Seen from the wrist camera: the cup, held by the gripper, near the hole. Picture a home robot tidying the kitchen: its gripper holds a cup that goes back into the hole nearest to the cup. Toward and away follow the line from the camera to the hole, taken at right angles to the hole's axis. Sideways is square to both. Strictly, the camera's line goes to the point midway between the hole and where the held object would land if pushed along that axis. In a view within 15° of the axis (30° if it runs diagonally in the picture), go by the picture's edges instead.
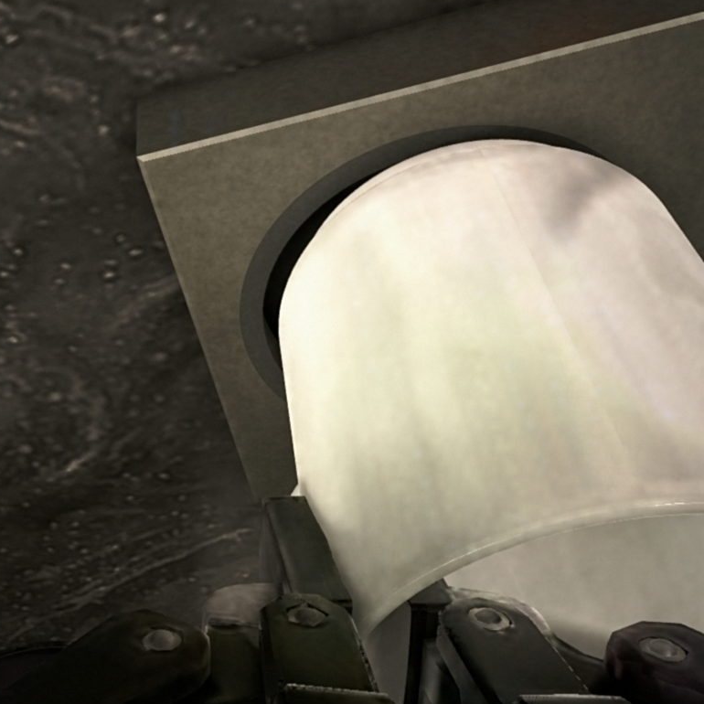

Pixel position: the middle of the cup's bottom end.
(459, 276)
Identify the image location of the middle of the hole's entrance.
(441, 303)
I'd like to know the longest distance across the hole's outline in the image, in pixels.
377 px
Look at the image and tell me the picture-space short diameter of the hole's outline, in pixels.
265 px
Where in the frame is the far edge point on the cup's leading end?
(495, 380)
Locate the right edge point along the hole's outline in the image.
(629, 240)
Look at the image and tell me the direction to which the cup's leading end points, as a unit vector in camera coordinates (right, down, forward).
[0.02, -0.67, 0.74]
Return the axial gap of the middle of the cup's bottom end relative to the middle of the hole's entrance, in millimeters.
3 mm
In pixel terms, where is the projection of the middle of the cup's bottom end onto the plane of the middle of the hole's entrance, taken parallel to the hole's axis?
(456, 267)
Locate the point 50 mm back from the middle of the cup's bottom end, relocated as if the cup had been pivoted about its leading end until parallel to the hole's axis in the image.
(529, 460)
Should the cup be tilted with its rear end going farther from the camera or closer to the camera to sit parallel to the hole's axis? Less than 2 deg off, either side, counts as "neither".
neither
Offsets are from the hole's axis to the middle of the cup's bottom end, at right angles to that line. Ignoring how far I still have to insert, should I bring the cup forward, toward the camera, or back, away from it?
I should bring it back.
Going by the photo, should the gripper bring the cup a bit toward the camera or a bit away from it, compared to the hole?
A bit away from the camera, 8 mm.
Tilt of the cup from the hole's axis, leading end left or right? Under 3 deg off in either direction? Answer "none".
none
